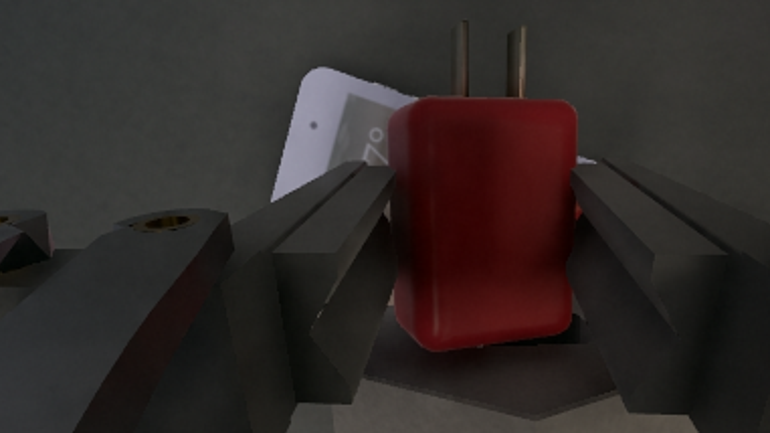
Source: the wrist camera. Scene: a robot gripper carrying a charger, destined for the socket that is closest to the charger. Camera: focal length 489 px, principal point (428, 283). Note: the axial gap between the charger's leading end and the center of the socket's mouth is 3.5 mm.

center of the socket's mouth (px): (509, 327)
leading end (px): (480, 332)
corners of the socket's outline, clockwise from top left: (436, 315), (576, 310), (602, 343), (430, 347)
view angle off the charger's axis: 72°
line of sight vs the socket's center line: 72°
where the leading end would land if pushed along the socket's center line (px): (481, 346)
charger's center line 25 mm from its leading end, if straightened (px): (477, 221)
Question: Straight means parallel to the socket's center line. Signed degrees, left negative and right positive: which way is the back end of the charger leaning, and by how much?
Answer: +2°
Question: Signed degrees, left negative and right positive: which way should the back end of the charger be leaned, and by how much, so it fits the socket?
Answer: -2°
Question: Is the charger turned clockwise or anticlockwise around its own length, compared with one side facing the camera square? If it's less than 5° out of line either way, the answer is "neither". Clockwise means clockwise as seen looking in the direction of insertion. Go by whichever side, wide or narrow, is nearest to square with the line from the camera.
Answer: anticlockwise
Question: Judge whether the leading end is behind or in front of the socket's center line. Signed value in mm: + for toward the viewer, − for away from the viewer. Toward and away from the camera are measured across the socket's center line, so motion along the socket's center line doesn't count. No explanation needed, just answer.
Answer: +13.7
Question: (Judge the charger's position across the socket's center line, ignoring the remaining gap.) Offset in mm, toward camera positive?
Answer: 13.7 mm
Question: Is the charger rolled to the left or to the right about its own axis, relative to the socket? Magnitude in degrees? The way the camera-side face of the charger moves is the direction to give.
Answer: 22° right
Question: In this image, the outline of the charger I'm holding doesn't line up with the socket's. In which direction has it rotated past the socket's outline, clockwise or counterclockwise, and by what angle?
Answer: Counterclockwise, 22°.
